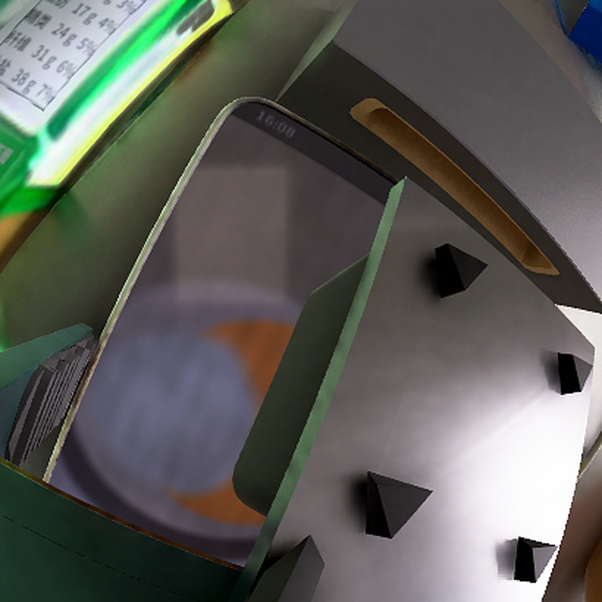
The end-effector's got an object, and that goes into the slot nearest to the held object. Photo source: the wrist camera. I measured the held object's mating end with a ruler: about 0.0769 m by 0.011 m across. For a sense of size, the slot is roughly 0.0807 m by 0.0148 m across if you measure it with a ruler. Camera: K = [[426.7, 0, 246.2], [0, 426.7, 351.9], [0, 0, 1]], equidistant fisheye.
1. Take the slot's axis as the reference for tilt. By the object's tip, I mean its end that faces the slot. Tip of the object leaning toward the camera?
Yes
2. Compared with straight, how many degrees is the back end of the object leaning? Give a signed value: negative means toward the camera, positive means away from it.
+6°
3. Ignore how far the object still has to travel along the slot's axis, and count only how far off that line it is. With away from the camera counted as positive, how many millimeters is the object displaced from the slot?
-14.3 mm
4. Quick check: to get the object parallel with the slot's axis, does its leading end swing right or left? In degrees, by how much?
2 degrees left
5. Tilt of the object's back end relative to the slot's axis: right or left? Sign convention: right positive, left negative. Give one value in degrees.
-2
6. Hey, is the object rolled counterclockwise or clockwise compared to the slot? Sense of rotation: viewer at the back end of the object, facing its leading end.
counterclockwise
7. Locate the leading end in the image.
[362, 159]
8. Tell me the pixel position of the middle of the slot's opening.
[470, 196]
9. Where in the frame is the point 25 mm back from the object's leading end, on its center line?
[318, 236]
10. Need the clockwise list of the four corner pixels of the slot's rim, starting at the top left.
[357, 119], [382, 105], [555, 269], [524, 266]
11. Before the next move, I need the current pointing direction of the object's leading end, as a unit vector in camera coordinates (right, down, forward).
[0.49, -0.84, -0.22]
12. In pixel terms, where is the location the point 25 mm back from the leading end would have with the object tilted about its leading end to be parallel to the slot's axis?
[320, 236]
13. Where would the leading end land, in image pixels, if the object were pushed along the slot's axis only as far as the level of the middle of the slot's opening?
[381, 125]
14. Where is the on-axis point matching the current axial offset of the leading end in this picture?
[454, 230]
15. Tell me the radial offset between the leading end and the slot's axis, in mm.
35.2
